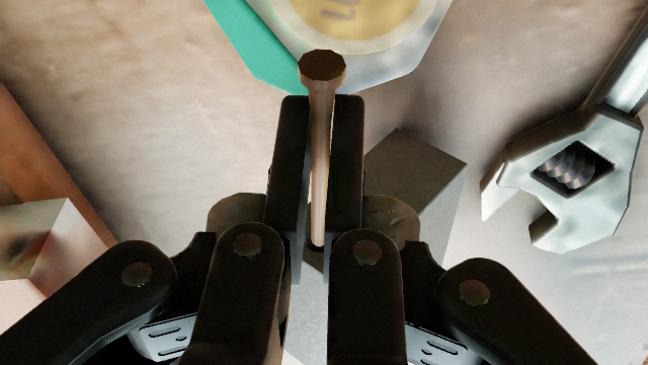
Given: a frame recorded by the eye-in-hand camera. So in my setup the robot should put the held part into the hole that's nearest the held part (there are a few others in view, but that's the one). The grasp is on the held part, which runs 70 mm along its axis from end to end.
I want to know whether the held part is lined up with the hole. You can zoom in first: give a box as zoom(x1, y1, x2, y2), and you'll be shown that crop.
zoom(230, 180, 380, 330)
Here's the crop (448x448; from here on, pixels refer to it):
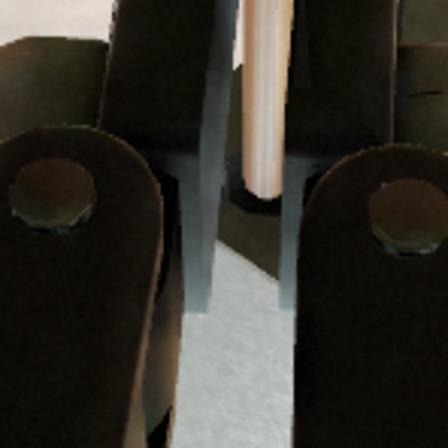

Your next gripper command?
Swing the held part's rear end 7 degrees away from the camera, pivoting on its leading end. Move the held part 3.4 mm away from the camera. Then push it straight in.

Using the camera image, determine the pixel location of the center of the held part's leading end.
(266, 201)

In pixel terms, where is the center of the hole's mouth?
(267, 178)

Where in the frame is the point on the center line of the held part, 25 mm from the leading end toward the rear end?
(269, 49)

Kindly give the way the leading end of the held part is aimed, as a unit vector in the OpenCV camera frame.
[-0.01, 0.61, 0.79]

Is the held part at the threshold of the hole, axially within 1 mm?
yes

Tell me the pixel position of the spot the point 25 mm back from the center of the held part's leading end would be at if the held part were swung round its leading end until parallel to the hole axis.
(272, 21)

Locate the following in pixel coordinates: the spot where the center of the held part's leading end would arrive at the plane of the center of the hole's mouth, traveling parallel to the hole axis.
(266, 205)

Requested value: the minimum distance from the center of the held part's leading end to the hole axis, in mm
3.4 mm
